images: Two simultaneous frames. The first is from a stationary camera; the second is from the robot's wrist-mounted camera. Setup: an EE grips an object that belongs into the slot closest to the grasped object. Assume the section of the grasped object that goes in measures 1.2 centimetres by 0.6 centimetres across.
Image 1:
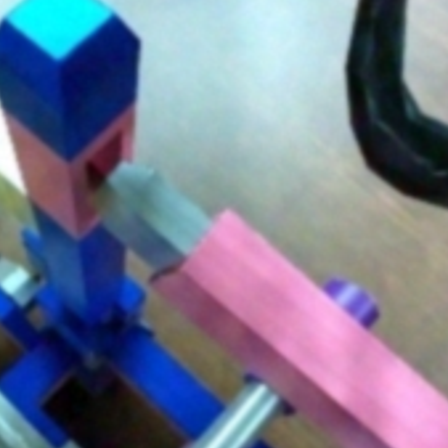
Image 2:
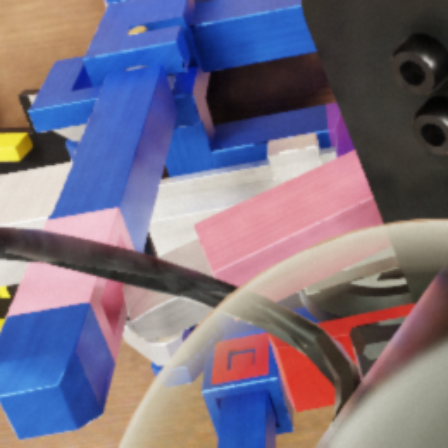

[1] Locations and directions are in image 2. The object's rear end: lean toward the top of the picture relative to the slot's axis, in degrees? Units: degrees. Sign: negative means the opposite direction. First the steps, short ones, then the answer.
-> Leading end at (129, 312)
30 mm back along its center line: (313, 224)
If it were straight, that would be at (329, 275)
The difference has a component of 53.1 px toward the top of the picture
At about 6.71 px/mm, that's 53.1 / 6.71 = 7.9 mm
Its rear end leans asin(7.9 / 30) = 15° that way, so its leading end points toward the bottom of the picture
=> 15
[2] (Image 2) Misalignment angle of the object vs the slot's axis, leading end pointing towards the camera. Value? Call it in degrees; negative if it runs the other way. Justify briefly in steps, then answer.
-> If it were straight, the object would be seen about 73° from end-on
It's seen about 83° from end-on
Its rear end leans 83 - 73 = 10° further from the camera, so its leading end points nearer to the camera
=> 10
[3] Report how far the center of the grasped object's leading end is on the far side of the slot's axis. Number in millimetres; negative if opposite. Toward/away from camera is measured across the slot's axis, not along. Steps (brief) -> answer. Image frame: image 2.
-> Image 2: leading end at (129, 312), slot at (116, 282)
Image 1: leading end at (104, 181), slot at (104, 178)
Let g be the gap along the axis, d the offset away from image 2's camera, and s the offset downward in image 2
s ≈ 4.6 mm
In image 2 it looks 1.3 mm out along the axis: 0.95 g + 0.3 d = 1.3
In image 1 it looks 0.2 mm across the axis (down is positive): 0.85 d + 0.52 s = 0.2
Solving: g = 2.2 mm, d = -2.6 mm
=> -2.6
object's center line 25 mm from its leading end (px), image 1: (249, 304)
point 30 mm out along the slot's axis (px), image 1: (275, 324)
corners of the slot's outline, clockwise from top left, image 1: (85, 163), (122, 128), (119, 190), (88, 219)
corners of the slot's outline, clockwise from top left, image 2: (118, 233), (131, 266), (114, 336), (100, 301)
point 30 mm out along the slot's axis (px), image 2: (311, 246)
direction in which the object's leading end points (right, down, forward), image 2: [-0.89, 0.41, -0.19]
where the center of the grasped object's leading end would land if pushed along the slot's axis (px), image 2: (115, 314)
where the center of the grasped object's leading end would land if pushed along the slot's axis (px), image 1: (92, 170)
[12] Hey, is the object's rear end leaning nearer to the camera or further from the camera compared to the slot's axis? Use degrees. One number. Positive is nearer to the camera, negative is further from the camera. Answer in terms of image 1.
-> -18
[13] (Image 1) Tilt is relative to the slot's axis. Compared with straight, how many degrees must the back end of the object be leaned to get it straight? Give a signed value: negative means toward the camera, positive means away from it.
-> -18°
